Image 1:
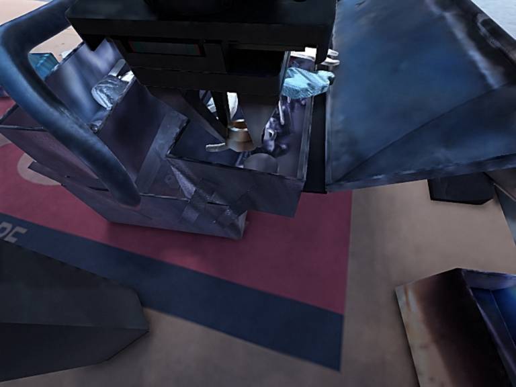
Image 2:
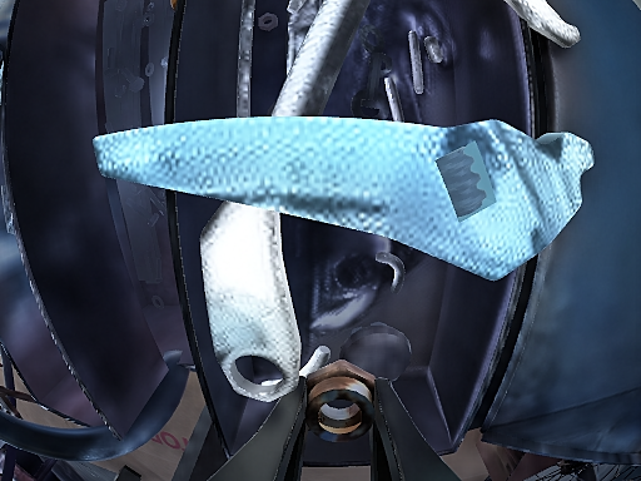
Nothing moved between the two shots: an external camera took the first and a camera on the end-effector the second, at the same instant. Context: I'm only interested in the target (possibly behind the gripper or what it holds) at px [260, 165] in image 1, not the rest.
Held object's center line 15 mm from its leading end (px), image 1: (241, 126)
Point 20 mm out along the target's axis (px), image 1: (261, 148)
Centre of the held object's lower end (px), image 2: (340, 392)
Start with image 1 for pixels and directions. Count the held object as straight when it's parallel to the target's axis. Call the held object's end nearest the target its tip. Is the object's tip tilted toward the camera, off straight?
Yes.
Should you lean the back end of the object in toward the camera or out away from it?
toward
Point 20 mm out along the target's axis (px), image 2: (383, 396)
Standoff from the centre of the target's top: 19.5 mm
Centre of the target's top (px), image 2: (376, 362)
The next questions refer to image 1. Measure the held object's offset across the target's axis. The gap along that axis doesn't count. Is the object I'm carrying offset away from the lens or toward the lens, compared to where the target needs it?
It's offset away from the lens.
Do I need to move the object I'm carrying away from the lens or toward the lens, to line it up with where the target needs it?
I need to move it toward the lens.
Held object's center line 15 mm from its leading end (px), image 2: (339, 415)
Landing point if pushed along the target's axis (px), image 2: (338, 359)
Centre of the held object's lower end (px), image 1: (242, 143)
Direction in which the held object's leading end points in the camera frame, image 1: [-0.02, 0.75, 0.66]
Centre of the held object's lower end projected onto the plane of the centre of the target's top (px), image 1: (243, 160)
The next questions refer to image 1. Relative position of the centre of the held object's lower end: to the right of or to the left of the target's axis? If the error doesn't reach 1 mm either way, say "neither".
Left
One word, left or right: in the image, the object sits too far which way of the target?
left
